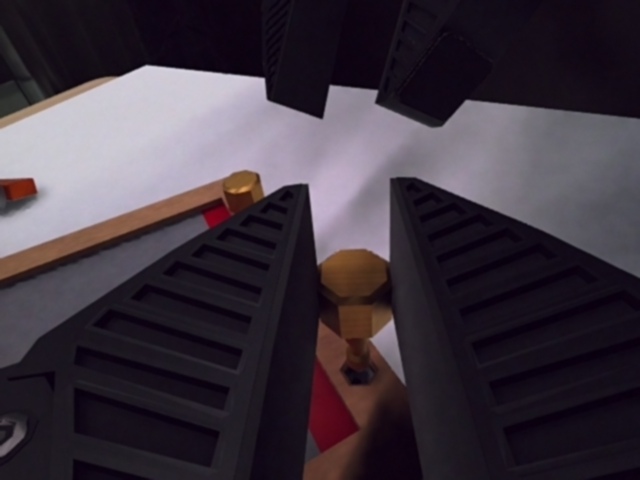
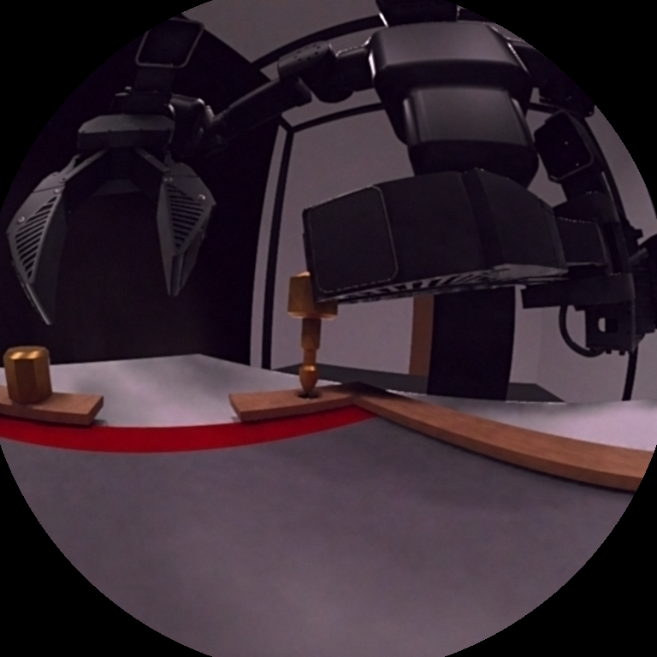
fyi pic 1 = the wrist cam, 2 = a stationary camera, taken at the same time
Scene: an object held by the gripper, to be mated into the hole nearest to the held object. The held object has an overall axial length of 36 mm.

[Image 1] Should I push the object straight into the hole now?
Yes. It's lined up and straight, so push it straight in.
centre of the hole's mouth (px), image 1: [359, 369]
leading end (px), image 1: [359, 367]
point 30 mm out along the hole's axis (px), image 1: [351, 295]
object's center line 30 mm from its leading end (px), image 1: [354, 292]
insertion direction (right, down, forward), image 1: [0.12, 0.74, 0.66]
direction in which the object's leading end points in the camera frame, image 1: [0.10, 0.74, 0.67]
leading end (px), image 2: [308, 392]
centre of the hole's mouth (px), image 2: [308, 394]
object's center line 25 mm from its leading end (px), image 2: [312, 313]
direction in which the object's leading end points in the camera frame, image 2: [-0.06, 1.00, 0.00]
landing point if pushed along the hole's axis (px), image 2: [307, 394]
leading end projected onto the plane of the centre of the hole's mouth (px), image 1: [359, 369]
